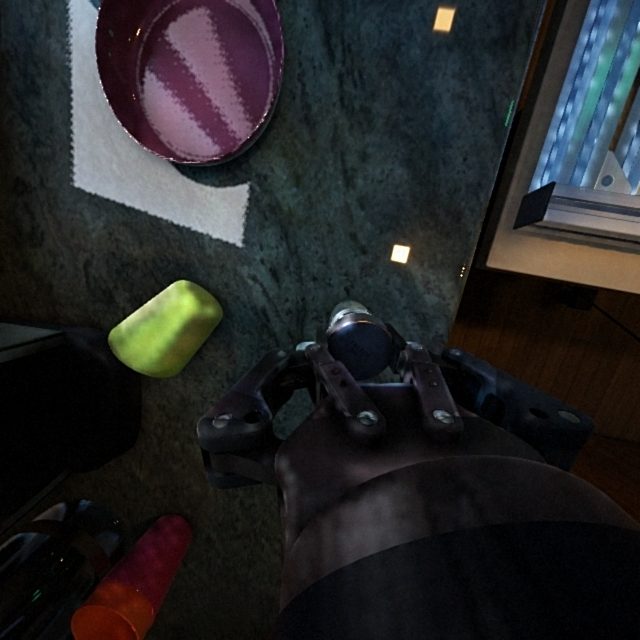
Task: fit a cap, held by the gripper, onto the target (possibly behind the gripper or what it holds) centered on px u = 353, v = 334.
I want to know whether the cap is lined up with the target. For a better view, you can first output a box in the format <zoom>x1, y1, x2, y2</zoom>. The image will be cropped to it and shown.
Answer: <zoom>300, 290, 400, 390</zoom>
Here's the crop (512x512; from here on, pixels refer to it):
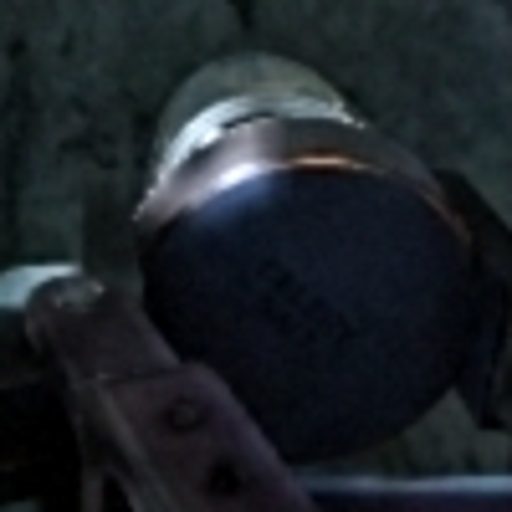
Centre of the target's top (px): (275, 227)
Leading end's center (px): (287, 269)
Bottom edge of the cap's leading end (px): (278, 412)
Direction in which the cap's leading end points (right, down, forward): [-0.01, -0.35, 0.94]
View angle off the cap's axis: 28 degrees
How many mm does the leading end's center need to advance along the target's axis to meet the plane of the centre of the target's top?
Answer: Unclear from nearly end-on: probably 10 to 29 mm. A look from the side would help.
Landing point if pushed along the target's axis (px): (276, 230)
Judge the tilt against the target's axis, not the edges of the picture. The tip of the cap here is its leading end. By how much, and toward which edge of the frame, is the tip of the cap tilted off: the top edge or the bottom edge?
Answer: 11° toward the top edge
